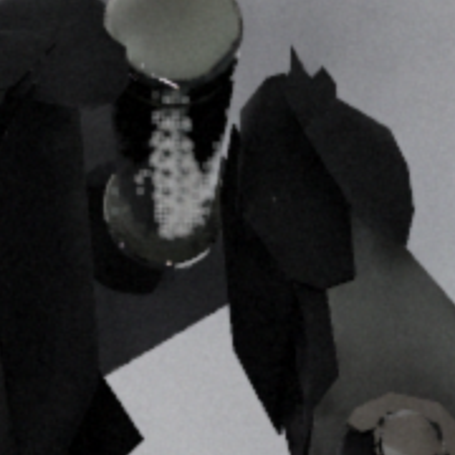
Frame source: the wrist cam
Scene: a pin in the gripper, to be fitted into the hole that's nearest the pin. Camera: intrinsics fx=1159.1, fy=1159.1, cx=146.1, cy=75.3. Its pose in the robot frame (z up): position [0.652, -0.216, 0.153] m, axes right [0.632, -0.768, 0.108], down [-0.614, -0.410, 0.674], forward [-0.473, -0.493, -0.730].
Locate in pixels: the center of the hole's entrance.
(134, 224)

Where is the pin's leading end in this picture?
(165, 210)

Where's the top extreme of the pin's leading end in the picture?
(165, 152)

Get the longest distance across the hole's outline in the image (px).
140 px

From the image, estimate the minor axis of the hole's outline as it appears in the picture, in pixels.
131 px

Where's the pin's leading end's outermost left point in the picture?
(104, 210)

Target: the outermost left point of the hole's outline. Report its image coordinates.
(66, 220)

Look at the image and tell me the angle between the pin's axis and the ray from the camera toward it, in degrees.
16°

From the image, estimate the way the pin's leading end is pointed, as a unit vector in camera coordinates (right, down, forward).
[0.00, 0.38, 0.93]

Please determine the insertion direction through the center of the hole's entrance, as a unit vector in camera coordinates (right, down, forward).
[-0.28, 0.33, 0.90]

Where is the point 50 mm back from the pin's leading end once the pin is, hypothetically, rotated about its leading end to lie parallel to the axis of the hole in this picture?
(324, 84)

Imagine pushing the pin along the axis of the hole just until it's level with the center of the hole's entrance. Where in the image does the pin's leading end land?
(125, 241)

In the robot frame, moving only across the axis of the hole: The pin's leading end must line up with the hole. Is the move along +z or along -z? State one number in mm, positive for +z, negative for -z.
-2

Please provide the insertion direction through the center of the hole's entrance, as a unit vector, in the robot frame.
[-0.81, -0.37, -0.46]

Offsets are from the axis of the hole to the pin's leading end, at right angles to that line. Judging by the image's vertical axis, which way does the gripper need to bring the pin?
Up

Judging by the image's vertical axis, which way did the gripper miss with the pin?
Down

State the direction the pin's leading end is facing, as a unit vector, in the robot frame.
[-0.67, -0.61, -0.42]

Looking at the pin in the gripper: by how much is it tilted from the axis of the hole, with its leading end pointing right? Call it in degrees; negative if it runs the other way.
16

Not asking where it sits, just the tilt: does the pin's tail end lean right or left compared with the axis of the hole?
left

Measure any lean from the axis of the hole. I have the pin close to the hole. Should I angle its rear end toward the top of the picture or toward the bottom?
Bottom

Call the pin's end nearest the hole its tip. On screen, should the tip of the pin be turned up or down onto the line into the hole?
up
